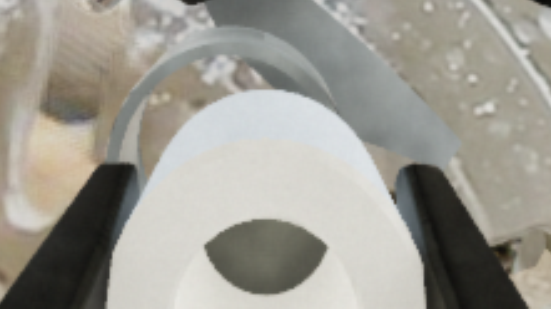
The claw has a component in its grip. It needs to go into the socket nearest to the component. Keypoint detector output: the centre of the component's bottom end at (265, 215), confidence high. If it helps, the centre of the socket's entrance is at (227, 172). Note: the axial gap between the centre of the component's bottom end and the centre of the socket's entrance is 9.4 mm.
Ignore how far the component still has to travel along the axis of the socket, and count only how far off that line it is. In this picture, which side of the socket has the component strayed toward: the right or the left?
It has strayed toward the right.
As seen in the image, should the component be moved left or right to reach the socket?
Left
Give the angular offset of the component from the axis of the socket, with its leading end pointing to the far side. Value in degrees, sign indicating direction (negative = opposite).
1
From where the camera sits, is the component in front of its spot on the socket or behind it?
behind
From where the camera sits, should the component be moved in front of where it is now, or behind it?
in front
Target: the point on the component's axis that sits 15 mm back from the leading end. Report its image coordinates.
(265, 258)
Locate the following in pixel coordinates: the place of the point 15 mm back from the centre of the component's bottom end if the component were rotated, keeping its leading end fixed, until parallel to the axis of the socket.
(266, 260)
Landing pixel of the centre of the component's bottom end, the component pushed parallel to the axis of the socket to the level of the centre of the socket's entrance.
(265, 194)
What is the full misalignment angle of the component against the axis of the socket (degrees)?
1
